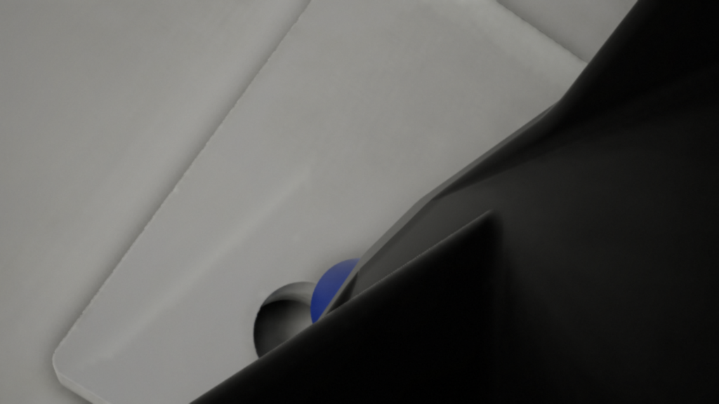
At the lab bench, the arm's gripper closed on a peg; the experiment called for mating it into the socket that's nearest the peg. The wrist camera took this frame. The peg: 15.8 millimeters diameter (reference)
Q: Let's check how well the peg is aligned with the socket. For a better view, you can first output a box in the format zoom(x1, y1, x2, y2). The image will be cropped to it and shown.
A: zoom(180, 64, 520, 404)
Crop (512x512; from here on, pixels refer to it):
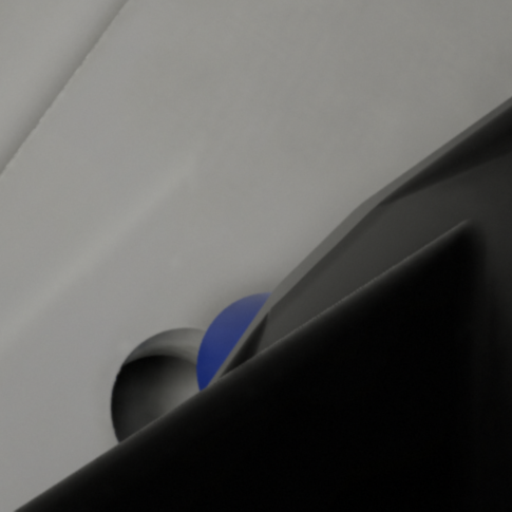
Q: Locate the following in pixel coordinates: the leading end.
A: [268, 367]
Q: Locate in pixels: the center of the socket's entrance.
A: [191, 406]
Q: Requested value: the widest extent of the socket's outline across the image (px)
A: 163
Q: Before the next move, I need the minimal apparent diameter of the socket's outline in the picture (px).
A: 153
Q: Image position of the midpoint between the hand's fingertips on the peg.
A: [408, 315]
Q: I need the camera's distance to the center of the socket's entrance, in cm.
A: 12.3 cm
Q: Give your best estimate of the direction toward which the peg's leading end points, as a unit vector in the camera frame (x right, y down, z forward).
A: [-0.29, 0.10, 0.95]
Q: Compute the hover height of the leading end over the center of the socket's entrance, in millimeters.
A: 4.8
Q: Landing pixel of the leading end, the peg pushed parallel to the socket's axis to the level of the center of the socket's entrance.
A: [255, 376]
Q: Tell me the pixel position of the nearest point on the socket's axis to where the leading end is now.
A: [203, 398]
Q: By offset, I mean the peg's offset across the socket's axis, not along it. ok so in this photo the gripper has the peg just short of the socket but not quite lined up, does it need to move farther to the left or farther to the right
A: farther to the left
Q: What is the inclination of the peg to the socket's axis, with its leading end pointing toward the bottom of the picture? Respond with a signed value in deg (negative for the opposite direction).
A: -14
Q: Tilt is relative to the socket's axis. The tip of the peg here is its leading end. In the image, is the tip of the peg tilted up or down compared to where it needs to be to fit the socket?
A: up
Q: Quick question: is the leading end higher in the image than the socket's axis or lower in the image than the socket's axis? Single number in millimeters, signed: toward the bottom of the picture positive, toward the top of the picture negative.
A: -3.7
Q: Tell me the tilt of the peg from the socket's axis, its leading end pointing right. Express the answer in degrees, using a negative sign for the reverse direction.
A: 0
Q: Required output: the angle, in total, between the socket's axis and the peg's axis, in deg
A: 14
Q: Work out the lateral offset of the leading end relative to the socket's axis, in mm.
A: 7.9
